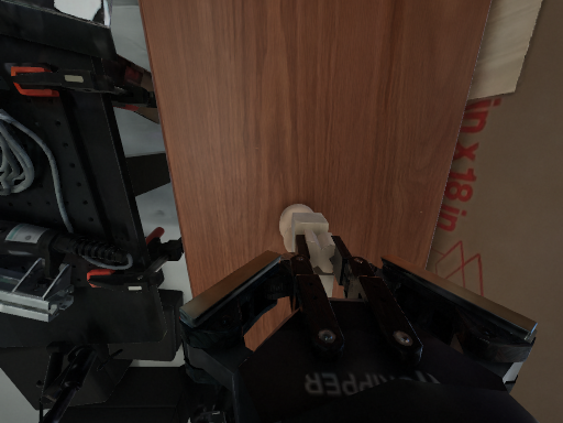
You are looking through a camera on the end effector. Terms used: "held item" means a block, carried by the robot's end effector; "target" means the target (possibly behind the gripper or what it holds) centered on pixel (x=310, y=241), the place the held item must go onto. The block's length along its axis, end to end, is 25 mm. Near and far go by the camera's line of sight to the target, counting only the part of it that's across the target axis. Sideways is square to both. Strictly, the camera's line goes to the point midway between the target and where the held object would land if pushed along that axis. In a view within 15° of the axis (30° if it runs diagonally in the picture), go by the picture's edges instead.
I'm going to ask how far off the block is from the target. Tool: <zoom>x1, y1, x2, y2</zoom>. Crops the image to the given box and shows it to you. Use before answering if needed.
<zoom>250, 180, 360, 290</zoom>
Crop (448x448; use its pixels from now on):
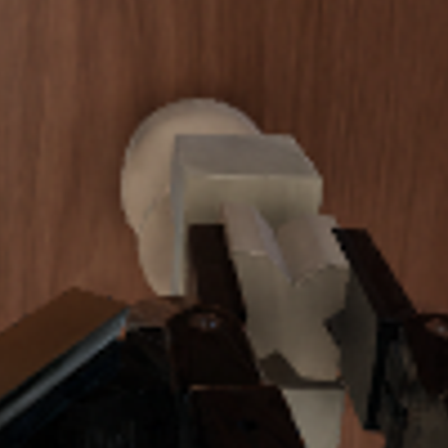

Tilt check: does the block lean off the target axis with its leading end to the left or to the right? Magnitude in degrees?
1° right

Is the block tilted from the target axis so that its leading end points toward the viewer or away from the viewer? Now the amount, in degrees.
3° away

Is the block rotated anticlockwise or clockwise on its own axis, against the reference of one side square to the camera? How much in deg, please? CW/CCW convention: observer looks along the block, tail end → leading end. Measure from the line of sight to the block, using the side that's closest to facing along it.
28° clockwise

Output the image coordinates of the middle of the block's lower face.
(266, 260)

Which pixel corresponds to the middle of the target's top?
(248, 250)

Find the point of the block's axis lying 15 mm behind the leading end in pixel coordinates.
(277, 293)

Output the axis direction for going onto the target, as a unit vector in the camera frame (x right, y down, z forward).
[-0.02, -0.32, 0.95]

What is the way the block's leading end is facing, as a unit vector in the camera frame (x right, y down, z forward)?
[0.02, -0.28, 0.96]

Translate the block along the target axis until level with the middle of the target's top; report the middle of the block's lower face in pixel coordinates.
(262, 249)

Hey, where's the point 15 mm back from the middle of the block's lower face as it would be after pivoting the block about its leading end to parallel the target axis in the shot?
(279, 296)

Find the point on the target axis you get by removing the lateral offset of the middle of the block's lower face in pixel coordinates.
(252, 261)
